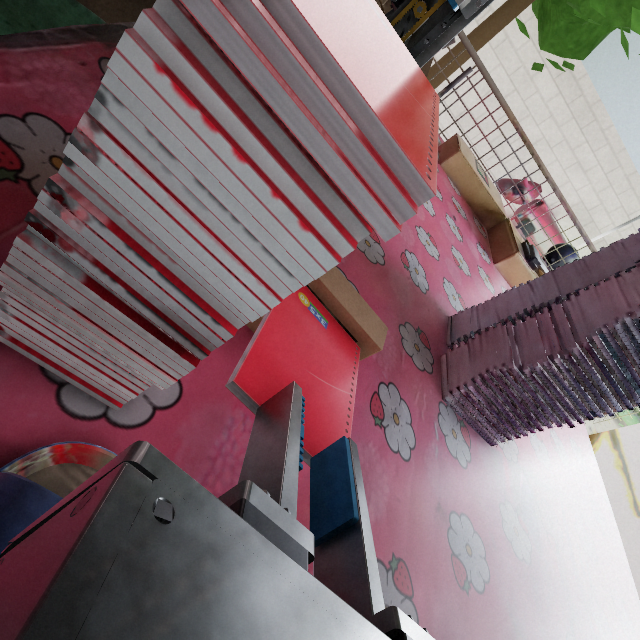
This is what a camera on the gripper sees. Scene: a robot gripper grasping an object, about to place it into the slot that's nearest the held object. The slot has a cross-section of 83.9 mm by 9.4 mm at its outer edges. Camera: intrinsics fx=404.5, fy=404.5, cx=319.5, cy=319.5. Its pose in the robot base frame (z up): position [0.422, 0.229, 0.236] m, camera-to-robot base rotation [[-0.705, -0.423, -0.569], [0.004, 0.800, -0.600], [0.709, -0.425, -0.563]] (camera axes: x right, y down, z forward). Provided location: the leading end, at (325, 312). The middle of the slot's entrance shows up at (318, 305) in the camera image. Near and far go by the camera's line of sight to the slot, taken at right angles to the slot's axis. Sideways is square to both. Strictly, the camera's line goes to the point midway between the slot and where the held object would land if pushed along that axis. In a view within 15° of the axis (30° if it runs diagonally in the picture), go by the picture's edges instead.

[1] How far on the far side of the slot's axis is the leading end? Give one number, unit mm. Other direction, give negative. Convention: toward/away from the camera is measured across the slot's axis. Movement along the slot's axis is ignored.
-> 1.3
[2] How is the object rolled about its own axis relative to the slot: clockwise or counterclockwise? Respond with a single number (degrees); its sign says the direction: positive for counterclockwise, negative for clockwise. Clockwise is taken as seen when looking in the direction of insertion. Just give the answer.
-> -1
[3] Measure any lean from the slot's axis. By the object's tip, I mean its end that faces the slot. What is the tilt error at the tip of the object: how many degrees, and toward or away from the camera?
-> 9° away from the camera
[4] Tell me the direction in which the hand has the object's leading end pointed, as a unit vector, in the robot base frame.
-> [-0.39, -0.90, -0.18]
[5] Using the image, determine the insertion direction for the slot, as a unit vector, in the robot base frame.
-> [-0.41, -0.91, 0.00]
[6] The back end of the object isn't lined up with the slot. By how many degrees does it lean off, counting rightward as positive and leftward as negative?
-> +5°
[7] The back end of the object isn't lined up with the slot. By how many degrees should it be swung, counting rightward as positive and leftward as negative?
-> -5°
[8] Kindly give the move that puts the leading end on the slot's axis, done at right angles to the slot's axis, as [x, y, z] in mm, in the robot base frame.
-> [6.3, -2.8, -1.8]
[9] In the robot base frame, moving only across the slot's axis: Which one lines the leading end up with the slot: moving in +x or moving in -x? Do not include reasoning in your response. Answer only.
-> +x
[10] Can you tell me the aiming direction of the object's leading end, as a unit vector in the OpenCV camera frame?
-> [0.15, -0.48, 0.86]
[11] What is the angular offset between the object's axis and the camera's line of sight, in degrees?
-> 29
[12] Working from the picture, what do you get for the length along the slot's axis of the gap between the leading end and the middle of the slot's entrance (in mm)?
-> 3.2
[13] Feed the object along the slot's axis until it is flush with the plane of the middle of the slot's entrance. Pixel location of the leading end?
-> (326, 310)
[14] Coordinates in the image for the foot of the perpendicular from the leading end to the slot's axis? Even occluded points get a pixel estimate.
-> (317, 307)
